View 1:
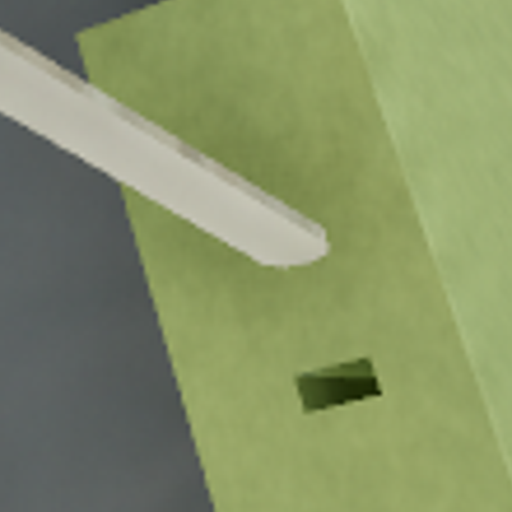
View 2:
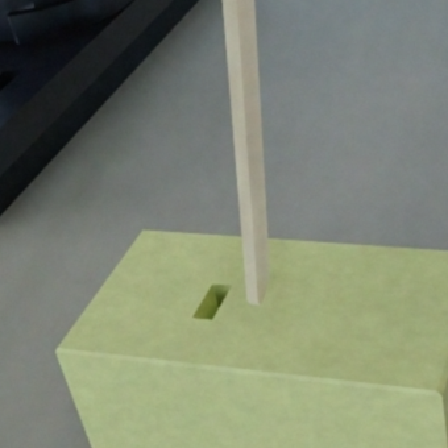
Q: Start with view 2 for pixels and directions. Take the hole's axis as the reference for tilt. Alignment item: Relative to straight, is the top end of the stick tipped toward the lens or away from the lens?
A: The top end is tipped 12.9° toward the lens.
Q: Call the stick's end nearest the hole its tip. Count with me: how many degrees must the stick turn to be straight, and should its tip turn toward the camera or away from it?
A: 12.9 degrees, toward the camera.
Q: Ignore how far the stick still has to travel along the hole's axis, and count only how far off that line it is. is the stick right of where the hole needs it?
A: yes
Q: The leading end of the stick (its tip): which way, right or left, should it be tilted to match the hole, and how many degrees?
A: Right, 5.3°
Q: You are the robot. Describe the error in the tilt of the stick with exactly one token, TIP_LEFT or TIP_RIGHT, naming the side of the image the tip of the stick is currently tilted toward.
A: TIP_LEFT
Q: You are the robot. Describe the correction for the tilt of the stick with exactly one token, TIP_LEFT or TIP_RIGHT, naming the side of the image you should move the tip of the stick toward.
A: TIP_RIGHT
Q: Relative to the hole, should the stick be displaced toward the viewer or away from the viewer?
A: Away from the viewer
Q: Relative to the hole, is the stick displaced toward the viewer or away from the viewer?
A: Toward the viewer
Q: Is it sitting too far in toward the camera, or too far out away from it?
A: Too far in toward the camera
